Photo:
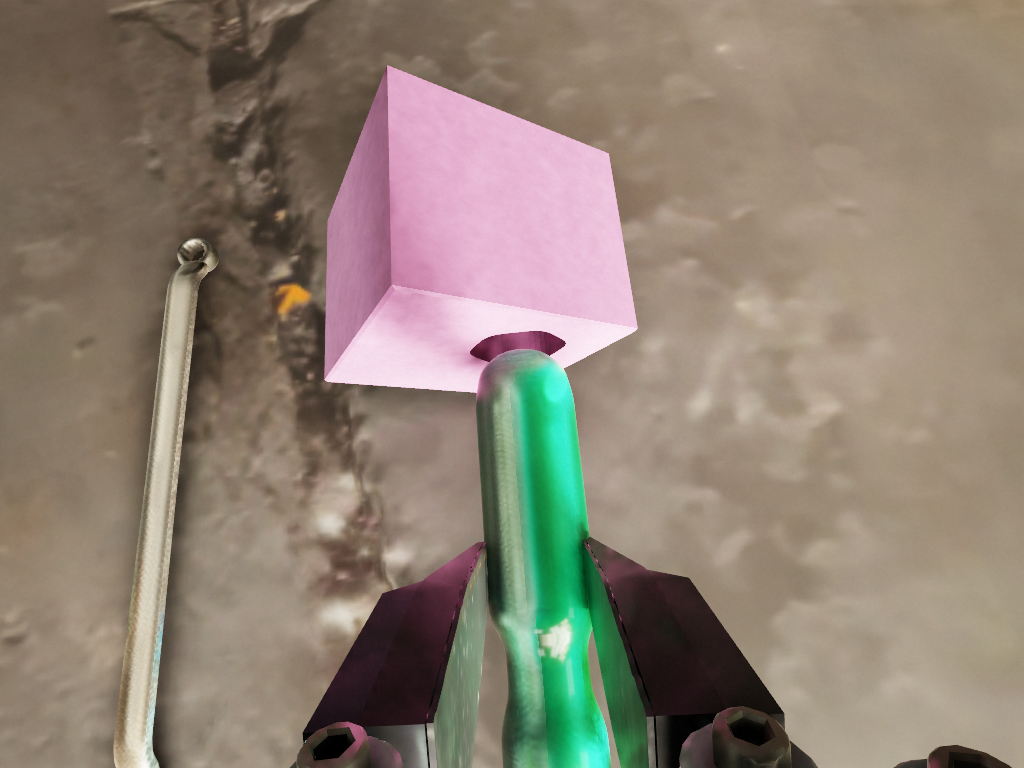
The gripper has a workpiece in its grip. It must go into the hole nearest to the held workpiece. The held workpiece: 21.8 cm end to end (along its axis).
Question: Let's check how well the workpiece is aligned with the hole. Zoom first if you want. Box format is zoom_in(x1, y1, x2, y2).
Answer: zoom_in(370, 300, 780, 710)
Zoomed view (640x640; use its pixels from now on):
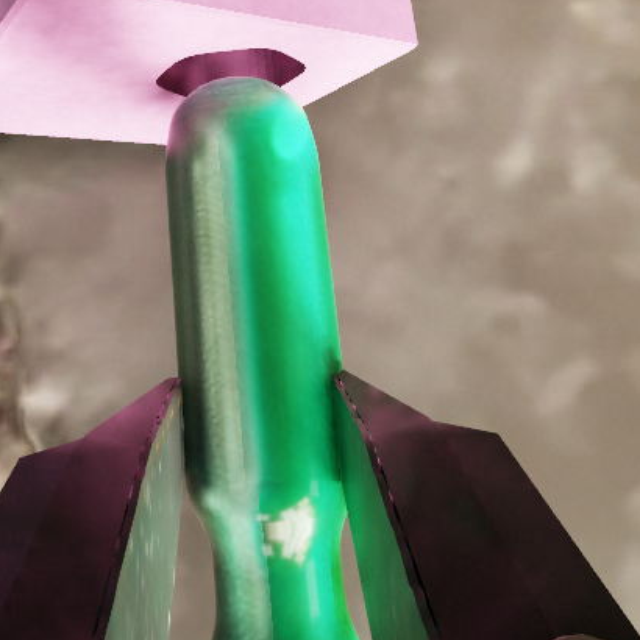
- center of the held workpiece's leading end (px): (233, 81)
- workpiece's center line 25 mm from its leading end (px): (248, 255)
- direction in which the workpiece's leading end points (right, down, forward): [-0.08, -0.96, 0.27]
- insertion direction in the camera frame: [-0.08, -0.96, 0.28]
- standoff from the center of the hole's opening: 1.7 mm
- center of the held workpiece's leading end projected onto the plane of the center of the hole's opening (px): (232, 70)

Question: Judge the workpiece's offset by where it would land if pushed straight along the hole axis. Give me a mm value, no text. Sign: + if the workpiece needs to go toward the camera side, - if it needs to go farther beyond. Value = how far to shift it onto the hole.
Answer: -2.1

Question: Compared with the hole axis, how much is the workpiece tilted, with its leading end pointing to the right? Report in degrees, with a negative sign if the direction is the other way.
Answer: 0

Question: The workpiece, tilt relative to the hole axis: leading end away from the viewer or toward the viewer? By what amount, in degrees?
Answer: 1 degree toward
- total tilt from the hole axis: 1 degree
